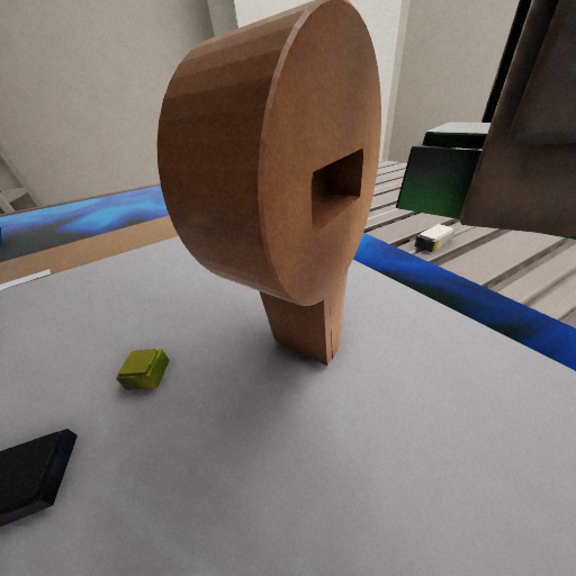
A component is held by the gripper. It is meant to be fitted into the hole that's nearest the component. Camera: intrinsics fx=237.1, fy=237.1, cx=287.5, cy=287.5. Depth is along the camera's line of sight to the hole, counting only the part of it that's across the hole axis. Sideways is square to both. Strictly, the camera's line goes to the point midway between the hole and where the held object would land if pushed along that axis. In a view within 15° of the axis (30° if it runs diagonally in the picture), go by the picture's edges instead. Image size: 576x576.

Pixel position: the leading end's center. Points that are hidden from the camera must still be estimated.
(422, 158)
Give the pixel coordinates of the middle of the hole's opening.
(340, 187)
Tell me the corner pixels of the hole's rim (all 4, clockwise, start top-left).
(310, 173), (364, 147), (360, 196), (312, 236)
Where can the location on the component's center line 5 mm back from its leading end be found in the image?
(449, 161)
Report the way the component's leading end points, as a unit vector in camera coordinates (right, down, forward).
[-0.83, -0.33, 0.46]
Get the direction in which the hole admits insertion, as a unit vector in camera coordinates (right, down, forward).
[-0.83, -0.27, 0.49]
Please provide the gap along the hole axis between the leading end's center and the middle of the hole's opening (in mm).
21.3
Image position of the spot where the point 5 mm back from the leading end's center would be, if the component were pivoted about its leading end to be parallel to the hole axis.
(450, 158)
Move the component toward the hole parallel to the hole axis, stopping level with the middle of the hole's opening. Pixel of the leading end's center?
(329, 158)
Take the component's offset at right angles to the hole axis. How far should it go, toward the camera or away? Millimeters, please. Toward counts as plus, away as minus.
-10.0 mm
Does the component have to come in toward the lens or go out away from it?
out
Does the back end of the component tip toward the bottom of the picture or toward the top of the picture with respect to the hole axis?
down
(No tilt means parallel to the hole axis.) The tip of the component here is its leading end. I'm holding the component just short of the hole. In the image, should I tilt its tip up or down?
Down
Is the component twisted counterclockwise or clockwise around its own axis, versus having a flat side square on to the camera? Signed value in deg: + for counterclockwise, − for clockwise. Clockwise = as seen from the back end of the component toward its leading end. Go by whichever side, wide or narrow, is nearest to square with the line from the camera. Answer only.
8.2
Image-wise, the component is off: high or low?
High
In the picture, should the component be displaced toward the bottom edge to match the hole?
Yes
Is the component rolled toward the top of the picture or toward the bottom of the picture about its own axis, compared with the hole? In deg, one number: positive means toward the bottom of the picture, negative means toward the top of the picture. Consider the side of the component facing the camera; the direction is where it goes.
-2.3
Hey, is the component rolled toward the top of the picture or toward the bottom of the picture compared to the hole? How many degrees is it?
2.3 degrees up
